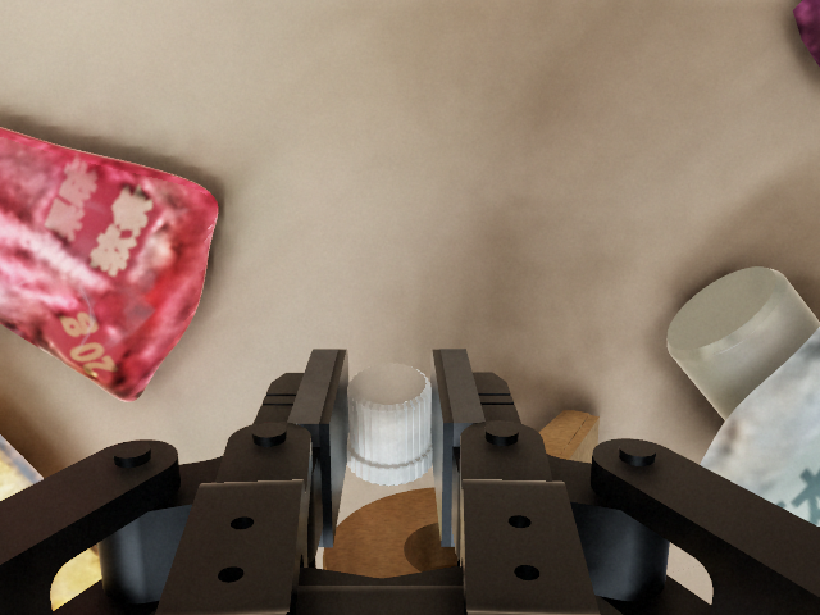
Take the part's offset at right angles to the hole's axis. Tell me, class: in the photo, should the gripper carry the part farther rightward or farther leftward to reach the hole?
It should carry it farther rightward.
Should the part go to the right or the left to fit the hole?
It should go to the right.
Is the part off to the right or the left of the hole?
It's off to the left.
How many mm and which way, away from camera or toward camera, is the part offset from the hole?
2.3 mm away from the camera.
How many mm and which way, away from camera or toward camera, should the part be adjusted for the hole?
2.3 mm toward the camera.
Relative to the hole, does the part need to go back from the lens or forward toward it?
Forward toward the lens, 2.3 mm.
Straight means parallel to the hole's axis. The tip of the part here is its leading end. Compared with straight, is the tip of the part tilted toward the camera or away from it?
The tip is tilted 14° away from the camera.
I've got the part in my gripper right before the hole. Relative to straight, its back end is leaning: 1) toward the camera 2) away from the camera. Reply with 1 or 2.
1
